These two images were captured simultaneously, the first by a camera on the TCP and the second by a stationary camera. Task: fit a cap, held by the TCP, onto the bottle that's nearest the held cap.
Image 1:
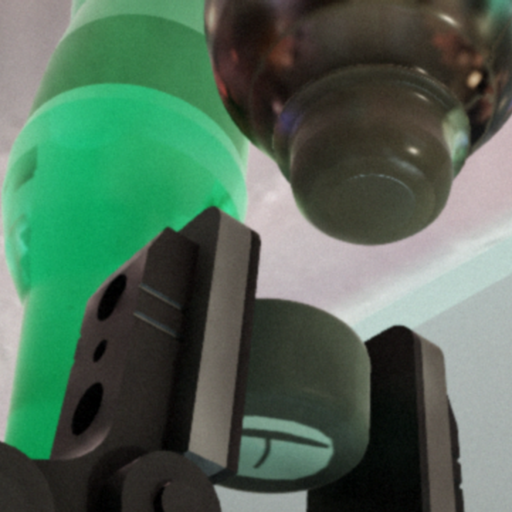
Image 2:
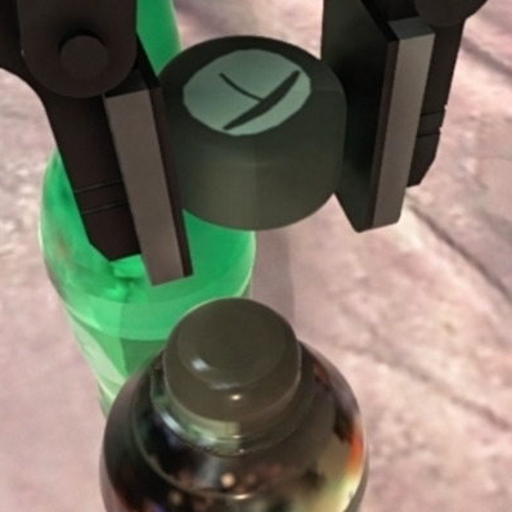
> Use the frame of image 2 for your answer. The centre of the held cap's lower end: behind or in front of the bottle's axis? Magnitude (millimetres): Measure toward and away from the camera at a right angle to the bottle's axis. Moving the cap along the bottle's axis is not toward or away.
behind, 13.6 mm
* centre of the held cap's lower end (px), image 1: (269, 356)
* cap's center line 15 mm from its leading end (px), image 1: (264, 448)
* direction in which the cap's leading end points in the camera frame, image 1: [0.06, -0.81, 0.59]
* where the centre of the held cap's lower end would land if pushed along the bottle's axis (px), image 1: (280, 217)
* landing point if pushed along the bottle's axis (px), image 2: (255, 279)
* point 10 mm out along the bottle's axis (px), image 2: (228, 304)
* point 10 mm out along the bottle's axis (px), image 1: (370, 254)
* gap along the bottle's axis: 27.6 mm
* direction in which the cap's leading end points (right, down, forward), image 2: [-0.07, 0.50, 0.86]
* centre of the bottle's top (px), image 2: (231, 338)
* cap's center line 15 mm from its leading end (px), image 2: (246, 92)
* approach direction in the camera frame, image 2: [-0.07, 0.51, 0.86]
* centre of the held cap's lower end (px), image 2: (250, 170)
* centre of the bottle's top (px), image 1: (370, 207)
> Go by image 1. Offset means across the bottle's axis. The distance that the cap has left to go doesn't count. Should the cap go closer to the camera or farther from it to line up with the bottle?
Closer
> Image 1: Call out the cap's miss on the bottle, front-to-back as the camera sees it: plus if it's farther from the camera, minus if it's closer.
+2.8 mm
